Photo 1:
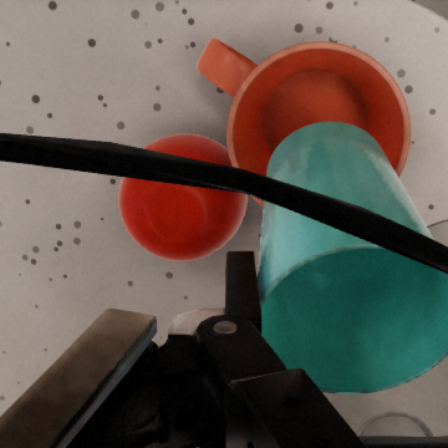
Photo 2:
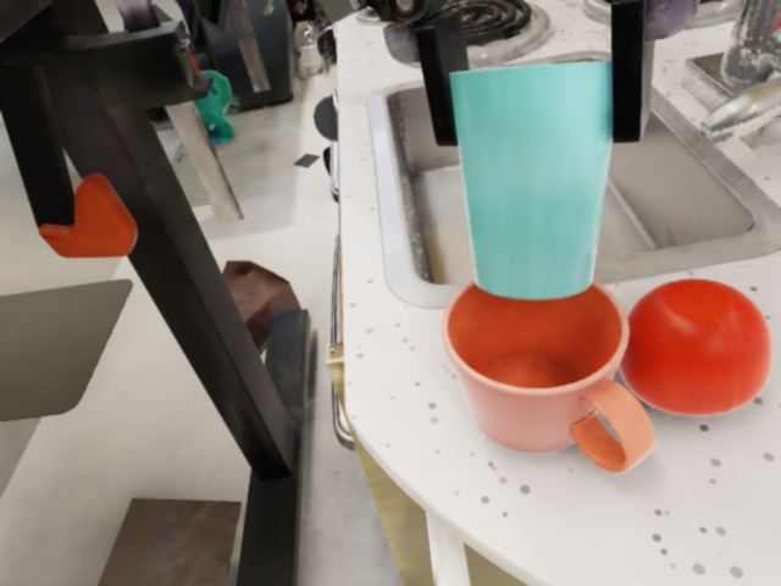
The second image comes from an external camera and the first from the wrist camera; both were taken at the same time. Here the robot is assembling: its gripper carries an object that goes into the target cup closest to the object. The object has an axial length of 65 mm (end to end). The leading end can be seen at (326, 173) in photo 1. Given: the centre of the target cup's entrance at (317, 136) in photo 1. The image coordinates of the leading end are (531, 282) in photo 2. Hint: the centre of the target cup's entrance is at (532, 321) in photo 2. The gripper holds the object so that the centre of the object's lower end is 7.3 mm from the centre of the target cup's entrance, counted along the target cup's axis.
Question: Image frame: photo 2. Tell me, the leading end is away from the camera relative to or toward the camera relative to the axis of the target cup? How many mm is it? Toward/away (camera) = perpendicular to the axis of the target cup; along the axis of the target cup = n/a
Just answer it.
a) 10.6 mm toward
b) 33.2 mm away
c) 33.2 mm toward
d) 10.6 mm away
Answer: d

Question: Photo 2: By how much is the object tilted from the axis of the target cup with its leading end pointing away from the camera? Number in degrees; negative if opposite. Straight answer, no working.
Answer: -23

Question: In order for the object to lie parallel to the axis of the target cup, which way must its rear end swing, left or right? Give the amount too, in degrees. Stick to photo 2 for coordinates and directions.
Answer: 0 degrees

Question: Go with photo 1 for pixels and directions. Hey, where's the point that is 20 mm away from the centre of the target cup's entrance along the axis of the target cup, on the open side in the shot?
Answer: (319, 145)

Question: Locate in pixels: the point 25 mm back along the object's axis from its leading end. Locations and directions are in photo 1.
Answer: (336, 221)

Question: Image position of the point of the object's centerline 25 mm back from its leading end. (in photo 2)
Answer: (533, 205)

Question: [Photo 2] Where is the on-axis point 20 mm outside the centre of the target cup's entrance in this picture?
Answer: (532, 273)

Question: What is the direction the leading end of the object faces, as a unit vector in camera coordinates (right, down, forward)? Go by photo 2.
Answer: [0.06, 0.94, 0.32]

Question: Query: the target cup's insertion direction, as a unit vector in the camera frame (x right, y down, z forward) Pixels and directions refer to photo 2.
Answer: [0.15, 0.74, 0.66]

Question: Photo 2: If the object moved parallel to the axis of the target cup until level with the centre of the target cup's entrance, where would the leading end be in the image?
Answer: (531, 298)

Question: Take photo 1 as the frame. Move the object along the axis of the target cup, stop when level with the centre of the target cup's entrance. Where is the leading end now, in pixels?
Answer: (325, 168)
